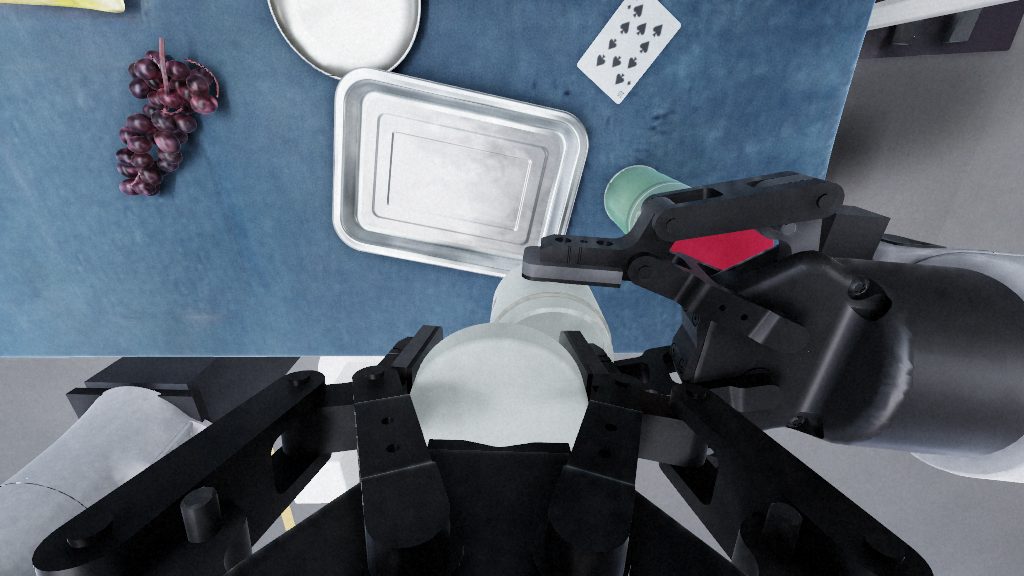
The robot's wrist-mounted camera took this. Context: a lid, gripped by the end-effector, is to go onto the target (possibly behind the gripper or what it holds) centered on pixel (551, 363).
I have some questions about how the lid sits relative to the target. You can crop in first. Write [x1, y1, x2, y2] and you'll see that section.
[190, 156, 610, 576]
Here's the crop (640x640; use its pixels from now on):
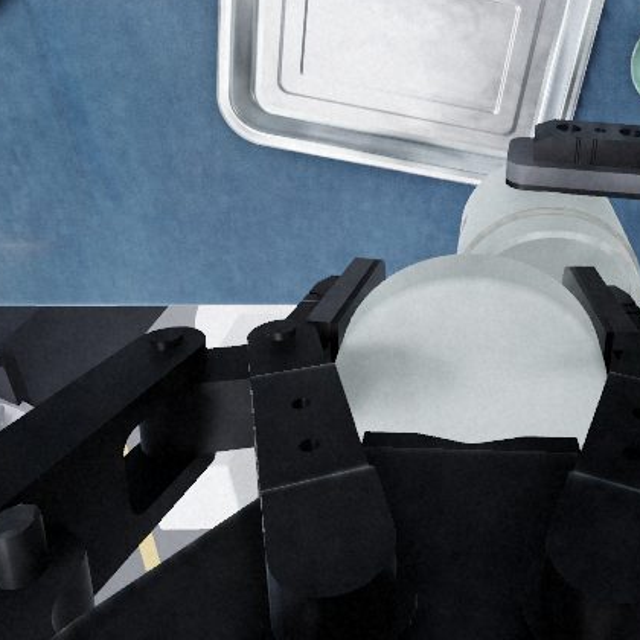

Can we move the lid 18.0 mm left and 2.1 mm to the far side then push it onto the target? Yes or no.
No. That move goes the wrong way. Shift the lid 18.0 mm right and 2.1 mm to the far side. Then guide it straight on.
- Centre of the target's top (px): [550, 315]
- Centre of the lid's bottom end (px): [471, 367]
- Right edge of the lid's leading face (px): [600, 360]
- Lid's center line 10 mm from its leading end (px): [470, 400]
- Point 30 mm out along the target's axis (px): [563, 407]
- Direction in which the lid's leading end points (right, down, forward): [-0.01, -0.39, 0.92]
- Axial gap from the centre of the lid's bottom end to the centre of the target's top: 19.7 mm
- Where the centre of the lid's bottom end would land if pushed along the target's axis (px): [473, 312]
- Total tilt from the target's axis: 2 degrees
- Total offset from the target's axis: 18.1 mm
